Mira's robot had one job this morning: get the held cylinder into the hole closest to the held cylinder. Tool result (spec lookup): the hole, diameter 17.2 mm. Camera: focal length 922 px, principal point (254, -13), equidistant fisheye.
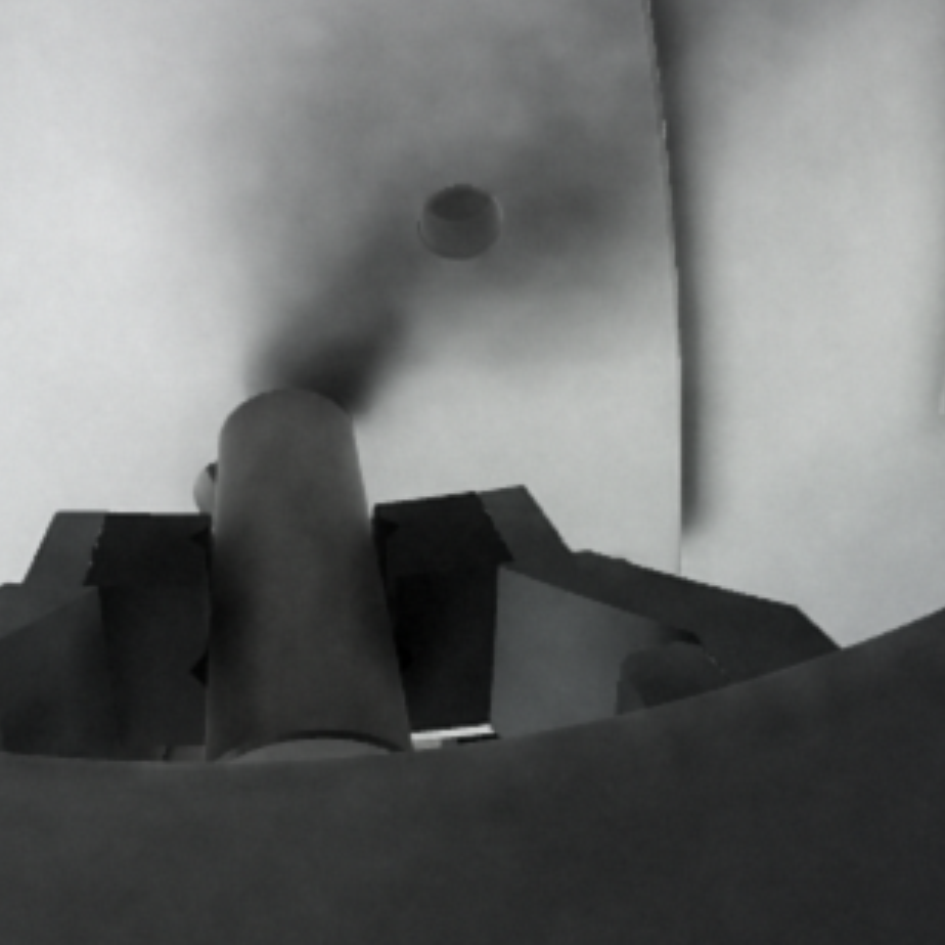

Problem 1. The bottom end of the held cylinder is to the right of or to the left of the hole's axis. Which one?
Right
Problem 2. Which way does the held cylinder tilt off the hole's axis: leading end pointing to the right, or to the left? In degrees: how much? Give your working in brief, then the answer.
Leading end at (286, 442)
30 mm back along its center line: (299, 623)
If it were straight, that would be at (245, 643)
The difference has a component of 46.9 px to the right
At about 11.02 px/mm, that's 46.9 / 11.02 = 4.3 mm
Its back end leans asin(4.3 / 30) = 8° that way, so its leading end points to the left
Answer: 8° left
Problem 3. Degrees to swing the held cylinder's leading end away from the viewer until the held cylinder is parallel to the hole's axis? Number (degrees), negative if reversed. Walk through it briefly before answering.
If it were straight, the held cylinder would be seen about 43° from end-on
It's seen about 35° from end-on
Its back end leans 43 - 35 = 8° toward the viewer, so its leading end points away from the viewer
Answer: -8
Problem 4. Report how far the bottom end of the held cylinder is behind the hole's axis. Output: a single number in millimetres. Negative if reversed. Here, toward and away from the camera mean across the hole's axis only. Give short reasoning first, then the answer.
Leading end at (286, 442), hole at (258, 501)
Gap along the axis ≈ 5.6 mm
Pushed straight in, it lands at (292, 412)
Its miss has a component of 92.9 px toward the viewer
Scale that way ≈ 5.49 px/mm
Offset = 92.9 / 5.49 = 16.9 mm
Answer: -16.9
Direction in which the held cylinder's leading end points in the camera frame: [-0.01, -0.12, 0.99]
